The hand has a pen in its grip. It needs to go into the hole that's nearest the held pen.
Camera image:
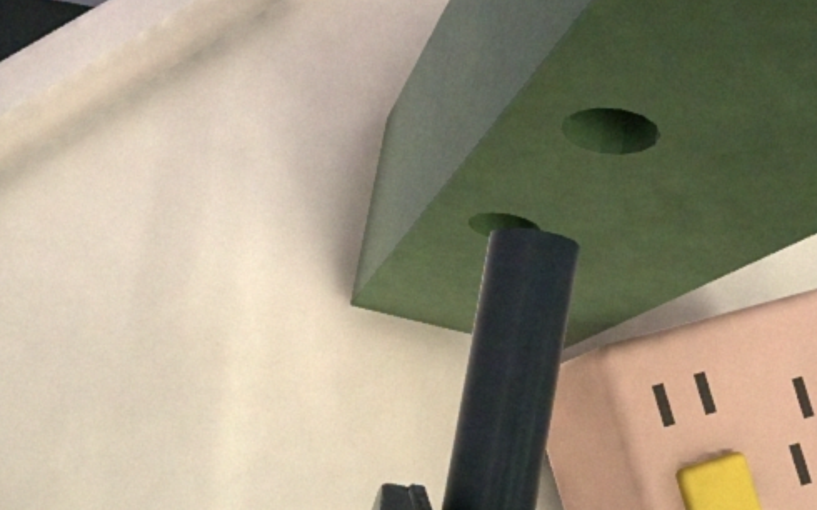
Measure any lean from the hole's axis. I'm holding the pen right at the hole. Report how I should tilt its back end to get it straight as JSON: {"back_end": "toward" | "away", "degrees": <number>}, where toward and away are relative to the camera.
{"back_end": "toward", "degrees": 6.6}

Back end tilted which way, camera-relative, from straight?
Away from the camera.

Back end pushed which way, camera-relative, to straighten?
Toward the camera.

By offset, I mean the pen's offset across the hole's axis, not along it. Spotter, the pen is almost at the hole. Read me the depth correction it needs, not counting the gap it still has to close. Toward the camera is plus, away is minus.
-6.7 mm

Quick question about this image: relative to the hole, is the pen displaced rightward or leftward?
It's displaced leftward.
